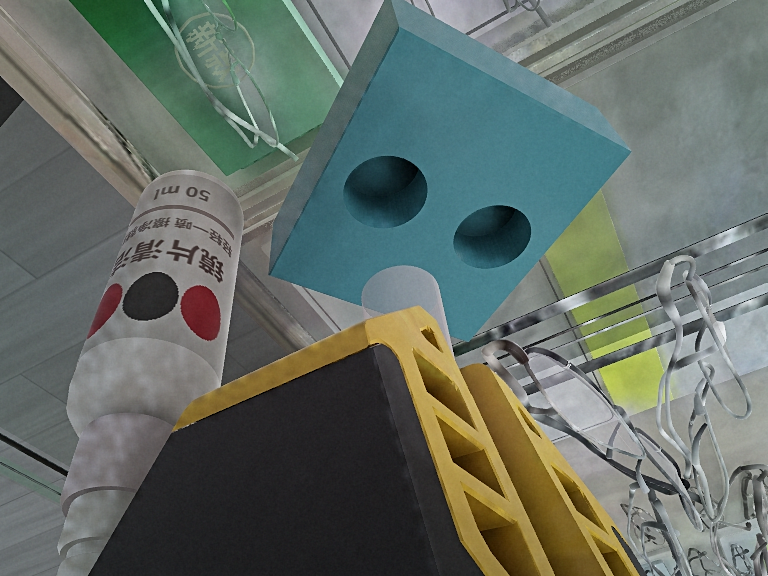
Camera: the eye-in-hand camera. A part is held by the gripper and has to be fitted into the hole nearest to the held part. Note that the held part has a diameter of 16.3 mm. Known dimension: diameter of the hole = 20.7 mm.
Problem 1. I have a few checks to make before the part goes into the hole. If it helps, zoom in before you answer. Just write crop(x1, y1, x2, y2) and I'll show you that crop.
crop(210, 90, 510, 390)
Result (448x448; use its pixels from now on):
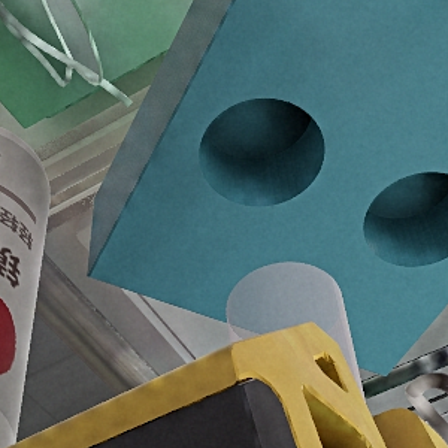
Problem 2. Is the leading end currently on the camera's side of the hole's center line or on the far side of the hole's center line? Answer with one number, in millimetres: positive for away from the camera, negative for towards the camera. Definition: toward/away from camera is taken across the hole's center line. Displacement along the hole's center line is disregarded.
4.4
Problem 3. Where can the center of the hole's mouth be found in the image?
[262, 154]
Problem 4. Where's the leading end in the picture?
[284, 307]
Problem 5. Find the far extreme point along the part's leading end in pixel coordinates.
[290, 348]
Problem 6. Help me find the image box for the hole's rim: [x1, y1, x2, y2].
[198, 98, 324, 206]
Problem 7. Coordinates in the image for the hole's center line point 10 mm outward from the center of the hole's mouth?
[267, 189]
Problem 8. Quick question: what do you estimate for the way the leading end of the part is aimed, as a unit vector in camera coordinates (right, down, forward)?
[-0.09, -0.65, 0.75]
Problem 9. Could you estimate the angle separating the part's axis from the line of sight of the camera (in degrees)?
42°
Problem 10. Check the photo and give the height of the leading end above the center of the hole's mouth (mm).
32.7 mm
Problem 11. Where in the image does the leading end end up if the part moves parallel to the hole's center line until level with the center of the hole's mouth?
[264, 177]
